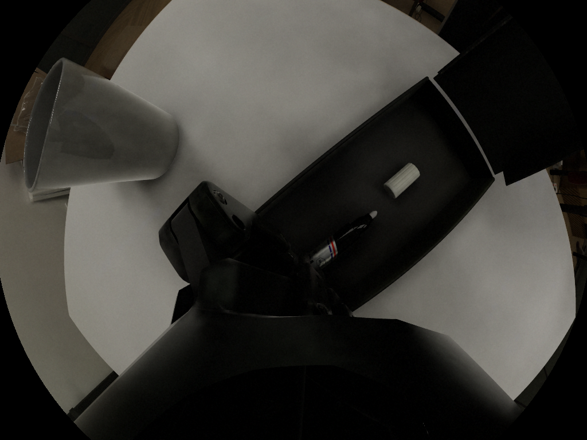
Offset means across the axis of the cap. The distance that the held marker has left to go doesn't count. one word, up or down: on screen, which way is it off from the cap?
down
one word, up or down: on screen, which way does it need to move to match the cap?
up
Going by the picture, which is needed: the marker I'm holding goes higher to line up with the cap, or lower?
higher
